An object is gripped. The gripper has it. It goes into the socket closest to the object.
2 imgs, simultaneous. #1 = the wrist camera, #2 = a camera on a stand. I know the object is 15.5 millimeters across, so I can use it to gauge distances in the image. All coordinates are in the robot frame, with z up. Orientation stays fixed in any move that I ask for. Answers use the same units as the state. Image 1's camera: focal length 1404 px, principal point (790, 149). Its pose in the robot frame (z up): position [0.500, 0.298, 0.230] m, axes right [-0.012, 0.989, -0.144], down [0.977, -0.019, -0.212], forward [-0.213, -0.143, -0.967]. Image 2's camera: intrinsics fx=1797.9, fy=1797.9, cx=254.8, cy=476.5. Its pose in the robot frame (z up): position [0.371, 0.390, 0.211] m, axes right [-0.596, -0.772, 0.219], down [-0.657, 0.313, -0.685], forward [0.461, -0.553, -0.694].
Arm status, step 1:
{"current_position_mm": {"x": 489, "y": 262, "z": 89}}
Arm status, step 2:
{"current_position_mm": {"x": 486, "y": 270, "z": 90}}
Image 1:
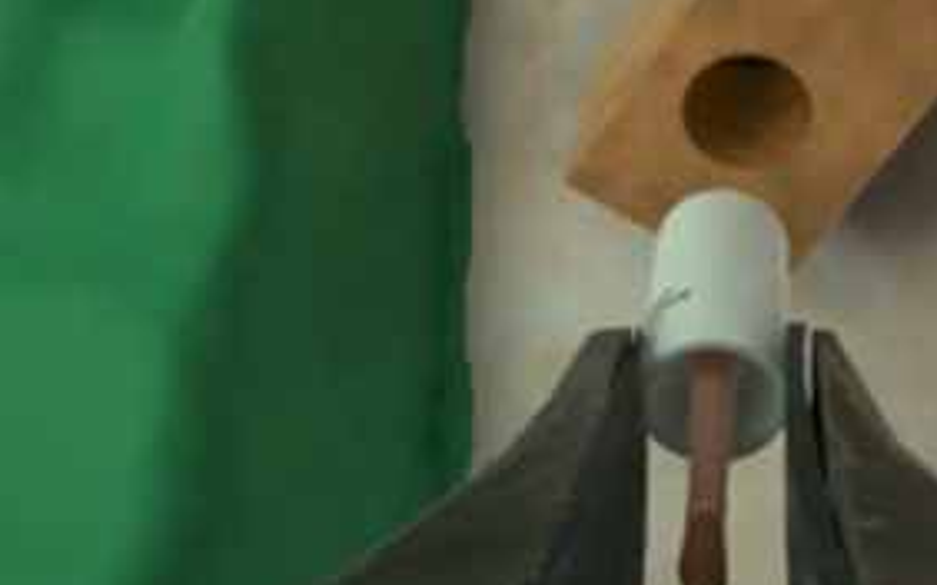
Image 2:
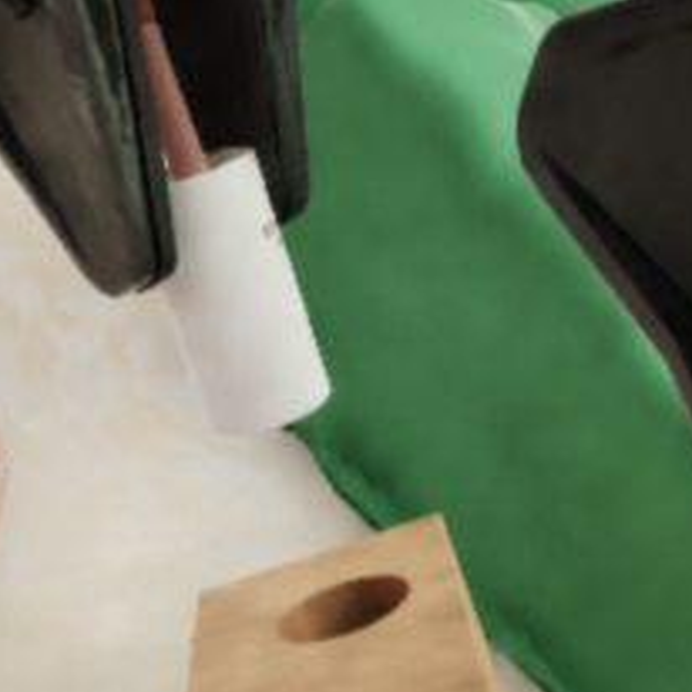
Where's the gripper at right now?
{"x": 486, "y": 270, "z": 90}
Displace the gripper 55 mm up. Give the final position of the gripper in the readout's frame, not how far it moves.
{"x": 486, "y": 270, "z": 145}
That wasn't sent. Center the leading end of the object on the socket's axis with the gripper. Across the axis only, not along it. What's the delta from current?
{"x": -3, "y": 3, "z": 3}
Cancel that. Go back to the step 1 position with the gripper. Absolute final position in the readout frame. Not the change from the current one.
{"x": 489, "y": 262, "z": 89}
